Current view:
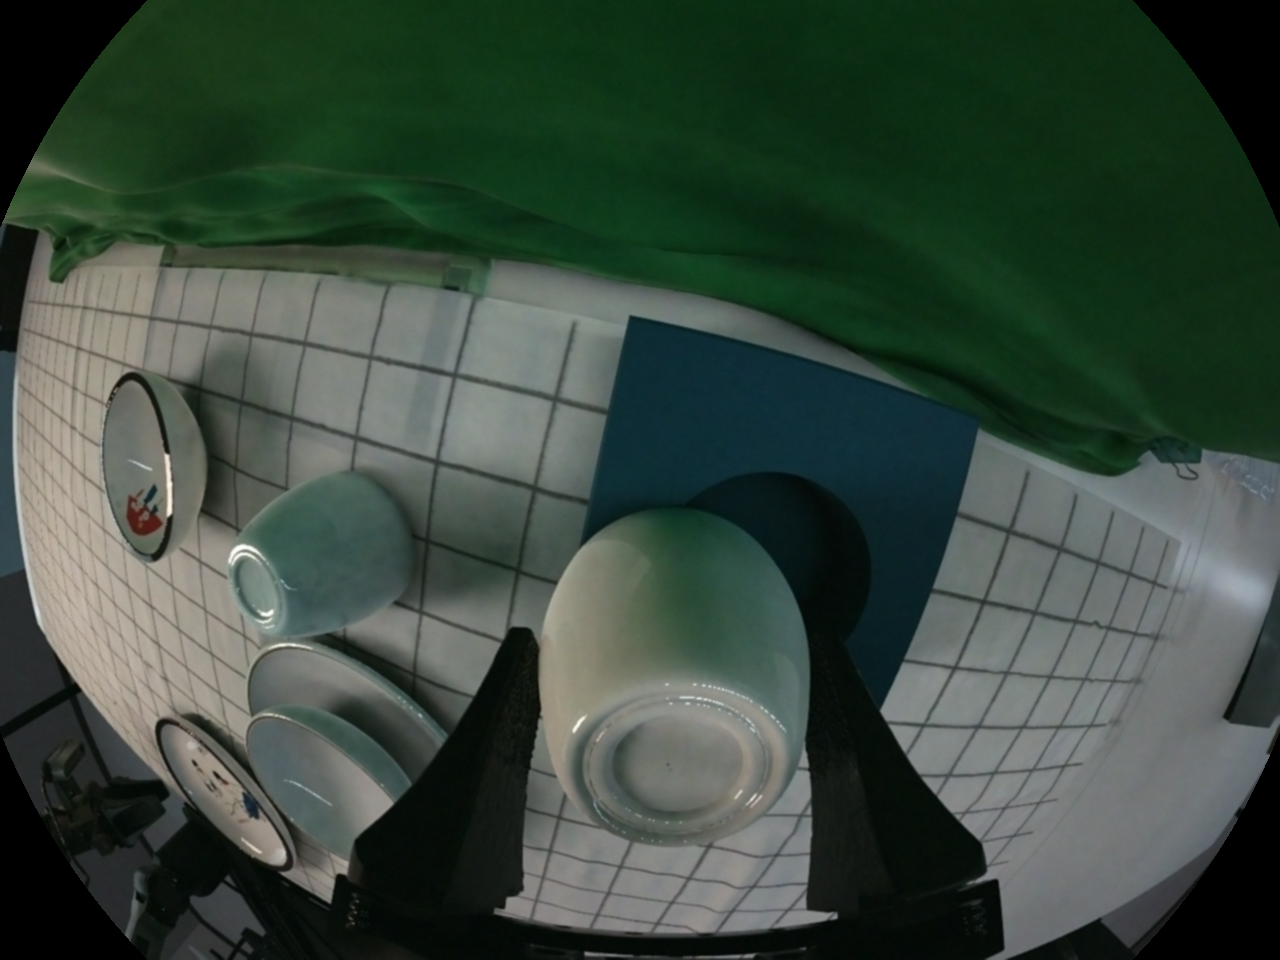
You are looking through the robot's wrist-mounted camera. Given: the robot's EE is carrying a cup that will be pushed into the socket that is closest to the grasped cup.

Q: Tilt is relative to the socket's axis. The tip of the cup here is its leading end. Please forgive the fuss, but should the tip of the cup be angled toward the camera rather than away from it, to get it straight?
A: Yes
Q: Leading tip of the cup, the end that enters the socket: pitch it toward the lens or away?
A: Toward the lens
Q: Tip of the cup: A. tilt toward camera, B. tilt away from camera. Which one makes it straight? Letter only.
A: A
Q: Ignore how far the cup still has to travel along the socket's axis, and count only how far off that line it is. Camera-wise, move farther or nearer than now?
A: Nearer
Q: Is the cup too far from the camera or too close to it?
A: Too far from the camera, by 2.2 mm.
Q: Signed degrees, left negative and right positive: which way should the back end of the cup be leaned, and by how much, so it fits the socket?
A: -2°
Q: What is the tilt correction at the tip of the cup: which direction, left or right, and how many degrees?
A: Right, 2°
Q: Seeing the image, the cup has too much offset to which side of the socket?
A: The left
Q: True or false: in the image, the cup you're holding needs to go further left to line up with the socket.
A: False
